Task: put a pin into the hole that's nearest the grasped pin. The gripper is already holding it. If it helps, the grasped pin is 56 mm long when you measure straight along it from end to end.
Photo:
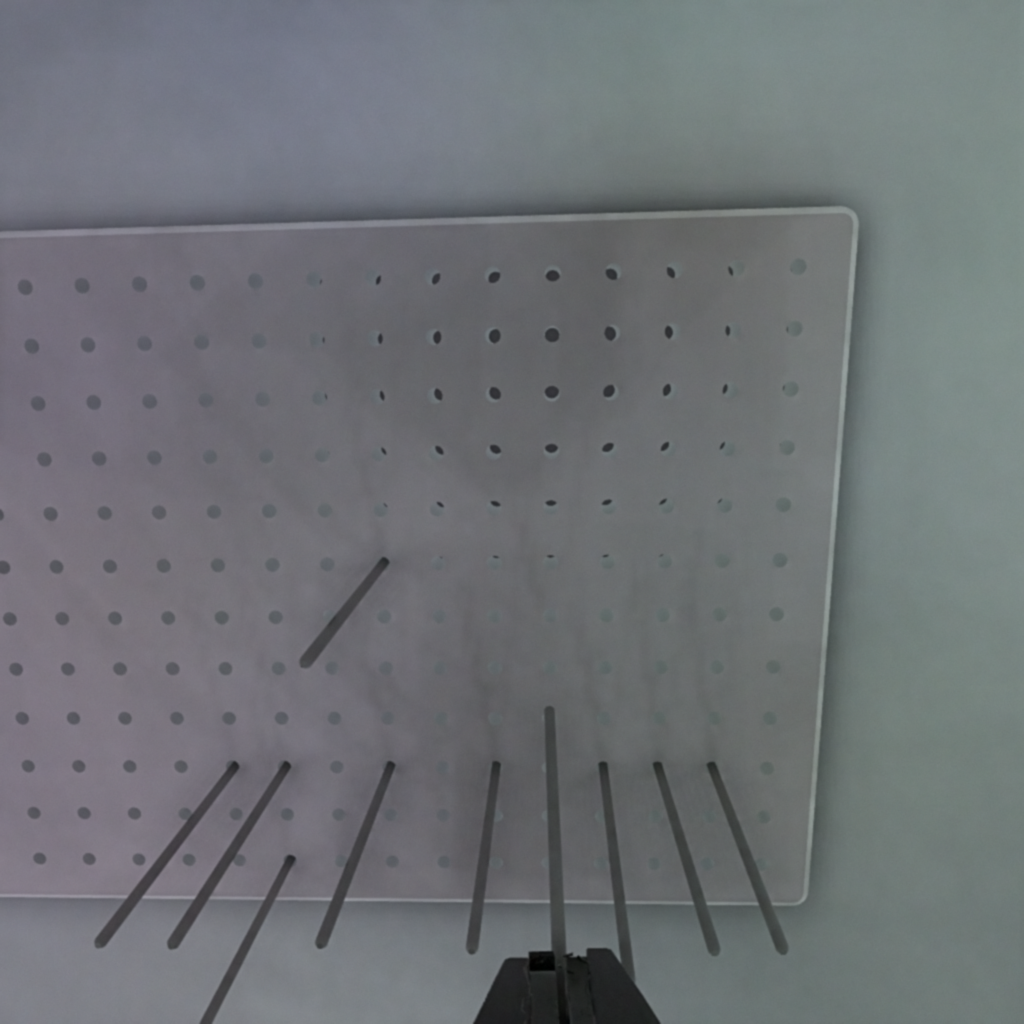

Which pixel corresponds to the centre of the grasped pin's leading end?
x=549, y=708
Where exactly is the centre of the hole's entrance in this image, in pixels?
x=549, y=667
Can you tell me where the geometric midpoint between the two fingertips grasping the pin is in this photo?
x=561, y=1006
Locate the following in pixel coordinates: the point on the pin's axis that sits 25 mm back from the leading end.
x=553, y=824
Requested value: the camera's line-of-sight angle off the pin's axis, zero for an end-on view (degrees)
37.0
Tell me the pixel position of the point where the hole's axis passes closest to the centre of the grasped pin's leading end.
x=549, y=705
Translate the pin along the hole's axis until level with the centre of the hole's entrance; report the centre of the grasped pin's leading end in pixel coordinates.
x=549, y=669
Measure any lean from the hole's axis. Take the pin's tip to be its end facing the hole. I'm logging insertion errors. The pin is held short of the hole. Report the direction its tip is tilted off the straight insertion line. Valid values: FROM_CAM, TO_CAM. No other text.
TO_CAM
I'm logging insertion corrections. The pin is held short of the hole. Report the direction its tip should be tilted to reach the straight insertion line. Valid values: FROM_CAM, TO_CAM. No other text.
FROM_CAM
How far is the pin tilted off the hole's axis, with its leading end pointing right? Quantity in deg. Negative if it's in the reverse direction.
-1.5
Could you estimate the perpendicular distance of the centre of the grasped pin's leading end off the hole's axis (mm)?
0.4
